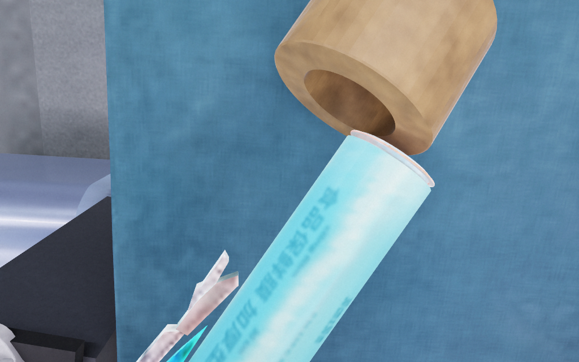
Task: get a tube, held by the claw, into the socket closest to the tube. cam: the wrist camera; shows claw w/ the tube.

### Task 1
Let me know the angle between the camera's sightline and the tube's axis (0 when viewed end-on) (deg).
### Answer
80°
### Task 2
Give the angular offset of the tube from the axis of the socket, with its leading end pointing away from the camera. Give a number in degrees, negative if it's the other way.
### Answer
-9
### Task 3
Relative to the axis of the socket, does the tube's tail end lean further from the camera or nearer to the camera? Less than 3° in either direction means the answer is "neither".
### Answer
Further
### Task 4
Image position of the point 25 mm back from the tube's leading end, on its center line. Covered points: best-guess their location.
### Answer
[359, 203]
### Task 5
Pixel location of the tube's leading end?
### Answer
[393, 155]
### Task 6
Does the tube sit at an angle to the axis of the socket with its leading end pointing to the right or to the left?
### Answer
Right
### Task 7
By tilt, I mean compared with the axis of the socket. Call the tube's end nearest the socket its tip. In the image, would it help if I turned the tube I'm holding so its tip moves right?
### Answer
No
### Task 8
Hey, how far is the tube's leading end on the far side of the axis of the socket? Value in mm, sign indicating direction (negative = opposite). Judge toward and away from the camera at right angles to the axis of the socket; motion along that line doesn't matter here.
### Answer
5
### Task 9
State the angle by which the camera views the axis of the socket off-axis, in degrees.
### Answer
68°
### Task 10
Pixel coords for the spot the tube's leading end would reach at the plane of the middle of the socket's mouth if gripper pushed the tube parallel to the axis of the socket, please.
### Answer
[401, 141]
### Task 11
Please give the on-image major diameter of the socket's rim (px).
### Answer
106 px
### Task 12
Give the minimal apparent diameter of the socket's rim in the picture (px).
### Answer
41 px
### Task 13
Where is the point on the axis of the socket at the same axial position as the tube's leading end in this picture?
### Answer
[339, 118]
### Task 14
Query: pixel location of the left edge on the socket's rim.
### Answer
[303, 78]
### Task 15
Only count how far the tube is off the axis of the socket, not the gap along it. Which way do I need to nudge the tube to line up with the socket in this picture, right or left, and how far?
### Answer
Left, 28 mm
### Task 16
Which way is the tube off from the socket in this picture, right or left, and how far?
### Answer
Right, 28 mm
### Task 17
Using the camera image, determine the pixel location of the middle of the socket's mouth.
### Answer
[348, 105]
